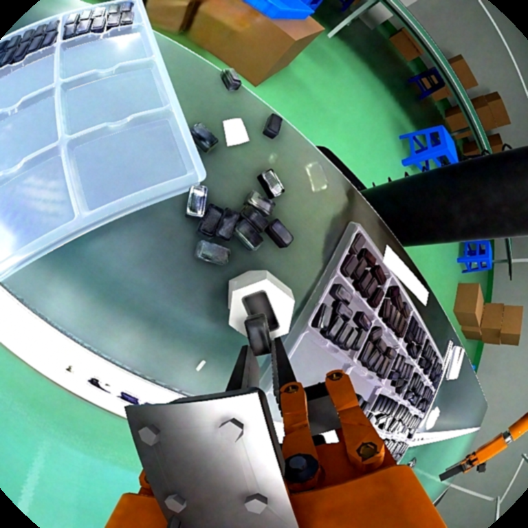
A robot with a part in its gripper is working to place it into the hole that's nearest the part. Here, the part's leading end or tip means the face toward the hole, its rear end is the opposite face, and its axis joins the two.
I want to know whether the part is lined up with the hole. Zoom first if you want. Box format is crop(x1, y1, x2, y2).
crop(200, 260, 340, 400)
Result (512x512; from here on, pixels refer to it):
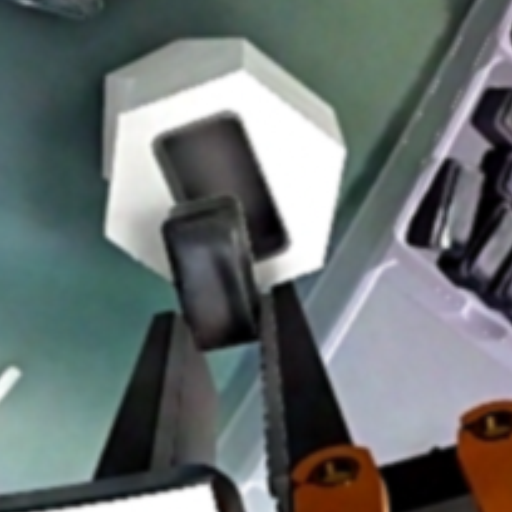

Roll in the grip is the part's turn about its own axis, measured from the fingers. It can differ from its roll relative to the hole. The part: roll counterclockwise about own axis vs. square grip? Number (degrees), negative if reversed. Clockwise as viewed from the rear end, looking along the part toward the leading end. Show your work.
Across its leading end, its midline runs from [180, 271] to [252, 256]
Square in the fingers, that would run from [181, 272] to [252, 255]
So it's rolled about 2° clockwise
So: -2

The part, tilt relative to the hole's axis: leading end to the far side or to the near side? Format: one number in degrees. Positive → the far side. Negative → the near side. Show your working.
Leading end at [216, 264]
10 mm back along its center line: [214, 280]
If it were straight, that would be at [214, 287]
The difference has a component of 7.5 px to the near side
At about 4.72 px/mm, that's 7.5 / 4.72 = 1.6 mm
Its rear end leans asin(1.6 / 10) = 9° that way, so its leading end points to the far side
So: 9

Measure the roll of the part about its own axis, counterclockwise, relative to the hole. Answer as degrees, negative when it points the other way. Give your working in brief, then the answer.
Across its leading end, its midline runs from [180, 271] to [252, 256]
Matched to the hole, that would run from [182, 276] to [251, 251]
So it's rolled about 8° clockwise
So: -8

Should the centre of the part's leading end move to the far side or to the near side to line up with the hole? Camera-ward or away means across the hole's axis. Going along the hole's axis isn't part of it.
near side

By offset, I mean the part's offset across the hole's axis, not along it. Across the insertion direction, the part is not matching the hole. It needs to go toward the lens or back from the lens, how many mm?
Toward the lens, 13.4 mm.
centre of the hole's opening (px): [222, 195]
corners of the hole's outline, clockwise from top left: [152, 142], [235, 112], [289, 245], [210, 272]
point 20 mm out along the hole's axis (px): [219, 239]
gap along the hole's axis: 2.9 mm
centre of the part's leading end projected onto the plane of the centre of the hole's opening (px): [217, 257]
